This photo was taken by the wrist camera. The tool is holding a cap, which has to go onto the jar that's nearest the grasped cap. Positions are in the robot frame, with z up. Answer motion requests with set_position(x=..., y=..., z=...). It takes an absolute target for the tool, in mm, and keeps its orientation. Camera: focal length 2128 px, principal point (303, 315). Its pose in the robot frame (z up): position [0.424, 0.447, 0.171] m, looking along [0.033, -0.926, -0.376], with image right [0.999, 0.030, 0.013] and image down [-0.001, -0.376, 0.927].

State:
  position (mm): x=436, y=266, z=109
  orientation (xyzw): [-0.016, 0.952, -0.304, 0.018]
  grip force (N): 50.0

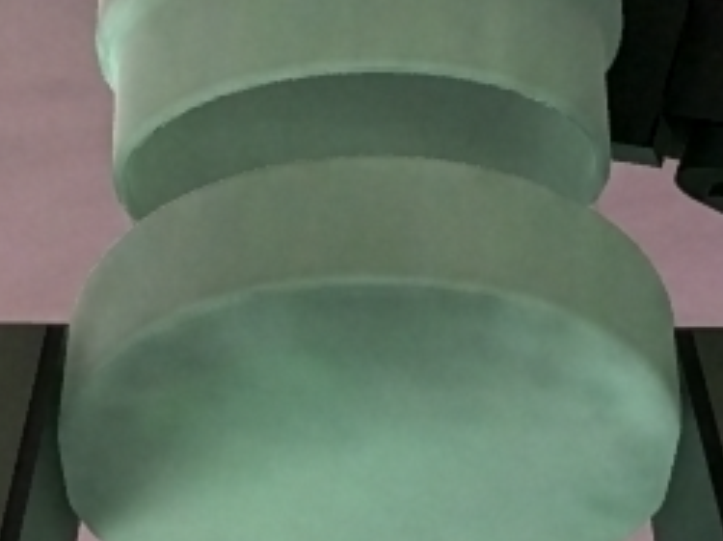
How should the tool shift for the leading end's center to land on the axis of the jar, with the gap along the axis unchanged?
set_position(x=436, y=268, z=109)
